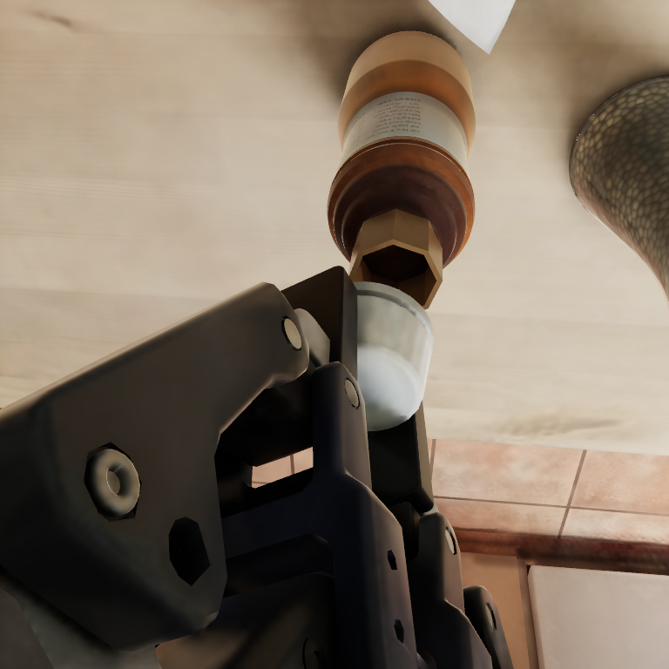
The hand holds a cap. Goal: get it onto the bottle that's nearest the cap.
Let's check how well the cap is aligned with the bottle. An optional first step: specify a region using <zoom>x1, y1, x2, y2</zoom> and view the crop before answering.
<zoom>240, 160, 500, 420</zoom>
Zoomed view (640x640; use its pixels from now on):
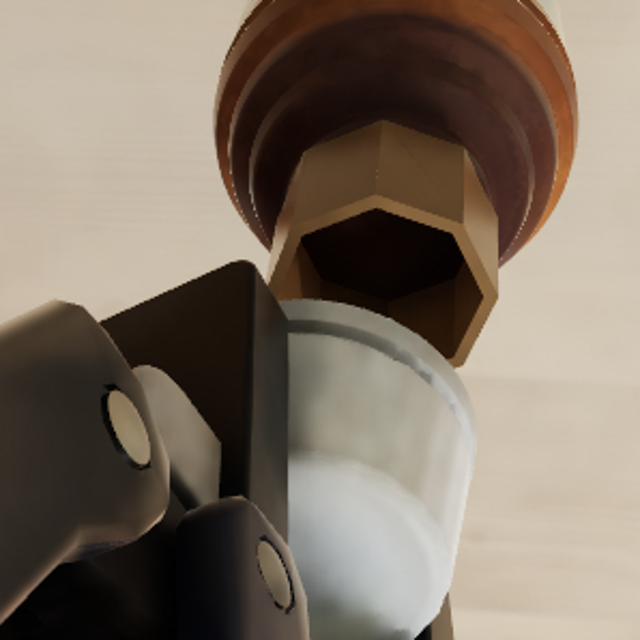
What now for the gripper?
Tilt the cap's back end 3 deg right and 3 deg towards the camera, pivoting on its leading end. Shift the cap 5 mm right. Then slide it straight on.
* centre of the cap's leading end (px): (318, 424)
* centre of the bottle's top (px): (379, 297)
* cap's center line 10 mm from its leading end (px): (303, 495)
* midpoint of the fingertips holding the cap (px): (255, 460)
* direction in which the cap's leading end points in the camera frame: [0.17, -0.65, 0.74]
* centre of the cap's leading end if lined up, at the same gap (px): (367, 426)
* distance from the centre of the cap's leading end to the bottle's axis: 5 mm
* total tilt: 5 deg
